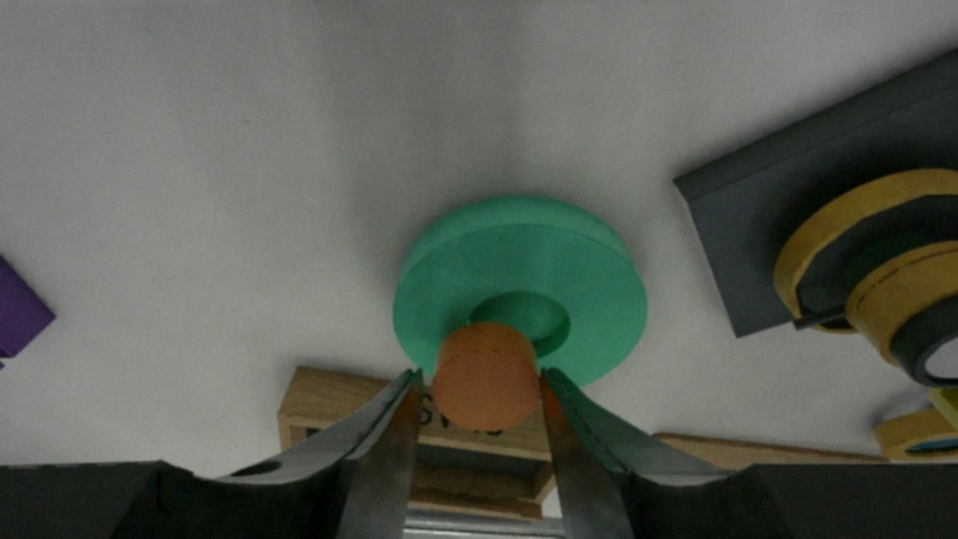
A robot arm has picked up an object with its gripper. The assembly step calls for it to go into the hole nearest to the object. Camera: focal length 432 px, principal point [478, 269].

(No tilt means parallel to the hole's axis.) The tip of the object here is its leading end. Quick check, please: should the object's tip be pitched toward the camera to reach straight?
Yes
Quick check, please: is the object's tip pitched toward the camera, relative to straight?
No
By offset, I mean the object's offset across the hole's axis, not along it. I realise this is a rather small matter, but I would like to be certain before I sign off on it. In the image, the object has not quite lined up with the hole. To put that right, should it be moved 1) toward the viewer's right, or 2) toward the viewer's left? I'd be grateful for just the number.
1
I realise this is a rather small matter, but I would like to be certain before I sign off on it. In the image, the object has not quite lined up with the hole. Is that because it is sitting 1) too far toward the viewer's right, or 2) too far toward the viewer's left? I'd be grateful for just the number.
2
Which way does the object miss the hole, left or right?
left
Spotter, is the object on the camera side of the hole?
No
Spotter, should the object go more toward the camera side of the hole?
Yes
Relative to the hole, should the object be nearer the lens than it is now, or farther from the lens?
Nearer
